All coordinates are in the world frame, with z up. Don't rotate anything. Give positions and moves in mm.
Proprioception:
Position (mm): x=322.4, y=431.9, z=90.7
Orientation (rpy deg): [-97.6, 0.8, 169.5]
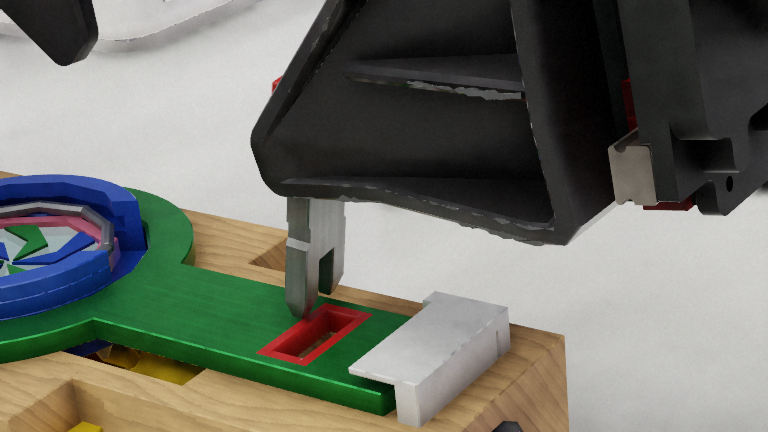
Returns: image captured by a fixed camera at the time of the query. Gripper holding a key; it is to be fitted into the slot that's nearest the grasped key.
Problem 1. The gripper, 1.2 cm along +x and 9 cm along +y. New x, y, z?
x=334.4, y=521.9, z=90.7

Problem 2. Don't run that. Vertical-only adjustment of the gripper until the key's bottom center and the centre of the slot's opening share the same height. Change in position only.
x=0.0, y=0.0, z=-0.6

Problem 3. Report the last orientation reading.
[-97.6, 0.8, 169.5]
